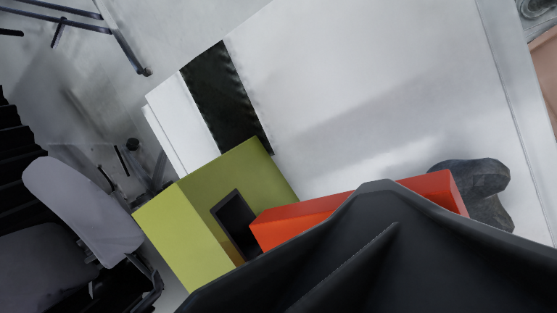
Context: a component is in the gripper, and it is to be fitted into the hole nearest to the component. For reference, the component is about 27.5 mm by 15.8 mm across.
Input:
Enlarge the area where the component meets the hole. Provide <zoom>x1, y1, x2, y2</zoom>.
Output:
<zoom>150, 133, 330, 313</zoom>
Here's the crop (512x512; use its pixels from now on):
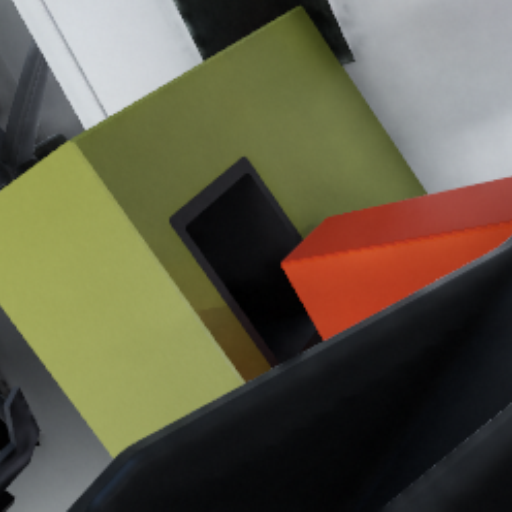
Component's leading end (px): (336, 299)
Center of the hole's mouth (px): (266, 266)
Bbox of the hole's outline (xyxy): [183, 171, 337, 372]
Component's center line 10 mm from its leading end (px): (375, 294)
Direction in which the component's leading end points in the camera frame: [-0.73, 0.29, 0.62]
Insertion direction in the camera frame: [-0.73, 0.43, 0.54]
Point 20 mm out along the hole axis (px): (338, 235)
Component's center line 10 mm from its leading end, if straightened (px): (375, 285)
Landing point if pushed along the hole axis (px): (306, 310)
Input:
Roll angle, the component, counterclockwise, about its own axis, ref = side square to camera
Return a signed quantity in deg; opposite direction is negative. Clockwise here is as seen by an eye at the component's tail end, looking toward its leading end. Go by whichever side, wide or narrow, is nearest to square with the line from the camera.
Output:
33
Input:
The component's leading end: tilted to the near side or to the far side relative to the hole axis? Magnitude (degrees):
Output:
Far side, 4°
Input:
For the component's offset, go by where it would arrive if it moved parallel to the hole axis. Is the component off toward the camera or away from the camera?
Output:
away from the camera
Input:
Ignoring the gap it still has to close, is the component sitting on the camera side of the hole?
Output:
No
